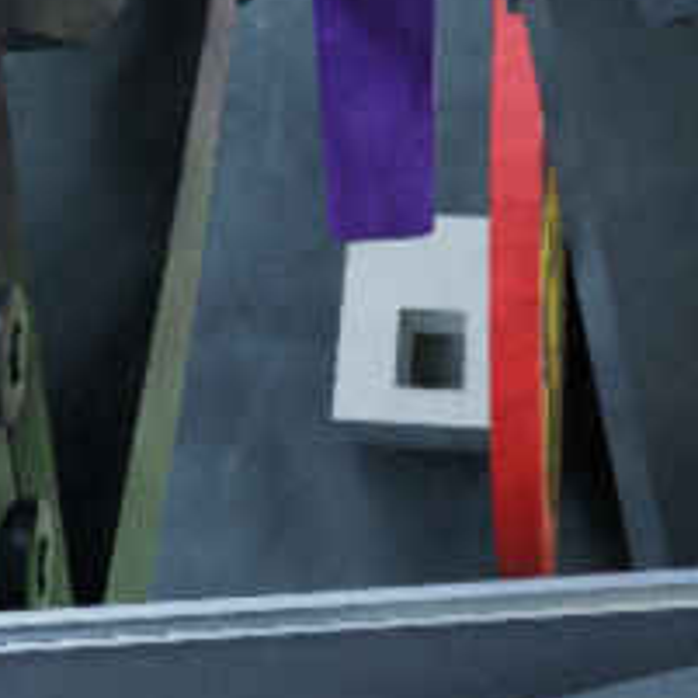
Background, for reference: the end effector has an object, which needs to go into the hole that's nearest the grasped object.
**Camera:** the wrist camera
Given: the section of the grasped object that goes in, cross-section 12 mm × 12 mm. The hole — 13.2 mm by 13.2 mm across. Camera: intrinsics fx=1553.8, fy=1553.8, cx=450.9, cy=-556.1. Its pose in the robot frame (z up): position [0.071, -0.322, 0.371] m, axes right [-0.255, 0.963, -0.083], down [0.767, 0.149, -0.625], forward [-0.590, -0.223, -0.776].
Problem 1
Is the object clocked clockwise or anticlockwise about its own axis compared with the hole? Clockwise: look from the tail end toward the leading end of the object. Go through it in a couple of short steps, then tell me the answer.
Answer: Across its leading end, its midline runs from [338, 205] to [423, 200]
Matched to the hole, that would run from [338, 199] to [423, 206]
So it's rolled about 8° anticlockwise
Answer: anticlockwise
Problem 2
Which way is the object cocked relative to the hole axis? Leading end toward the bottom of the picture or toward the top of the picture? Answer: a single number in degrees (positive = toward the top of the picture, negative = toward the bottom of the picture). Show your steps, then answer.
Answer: Leading end at [381, 202]
30 mm back along its center line: [376, 60]
If it were straight, that would be at [346, 131]
The difference has a component of 74.0 px toward the top of the picture
At about 9.87 px/mm, that's 74.0 / 9.87 = 7.5 mm
Its tail end leans asin(7.5 / 30) = 14° that way, so its leading end points toward the bottom of the picture
Answer: -14
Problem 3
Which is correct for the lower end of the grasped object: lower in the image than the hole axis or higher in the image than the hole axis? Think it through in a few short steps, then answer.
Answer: Leading end at [381, 202], hole at [430, 348]
Gap along the axis ≈ 136.2 mm
Pushed straight in, it lands at [467, 381]
Its miss has a component of 33.8 px toward the bottom of the picture
Scale that way ≈ 6.12 px/mm
Offset = 33.8 / 6.12 = 5.5 mm
Answer: lower
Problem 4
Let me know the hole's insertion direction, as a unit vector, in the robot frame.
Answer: [0.00, 0.00, -1.00]
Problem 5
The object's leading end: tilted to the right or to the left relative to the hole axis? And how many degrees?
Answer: left, 5 degrees
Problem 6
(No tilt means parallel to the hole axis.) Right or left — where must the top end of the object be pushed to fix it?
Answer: It must be pushed to the left.
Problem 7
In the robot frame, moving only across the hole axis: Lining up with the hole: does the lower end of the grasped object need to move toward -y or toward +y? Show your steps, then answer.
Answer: Move to the right ≈ -6.8 mm, along [-0.26, 0.97, 0.00]
Move toward the bottom of the picture ≈ -5.5 mm, along [0.97, 0.26, 0.00]
y: -6.8 × 0.97 + -5.5 × 0.26 = -8.0 mm
Answer: -y
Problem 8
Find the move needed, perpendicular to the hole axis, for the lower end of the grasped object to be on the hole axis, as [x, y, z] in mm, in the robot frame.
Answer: [-3.6, -8.0, 0.0]
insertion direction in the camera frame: [0.08, 0.62, 0.78]
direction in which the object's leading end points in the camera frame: [-0.01, 0.80, 0.60]
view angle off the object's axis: 27 degrees
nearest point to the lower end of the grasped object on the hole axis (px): [326, 154]
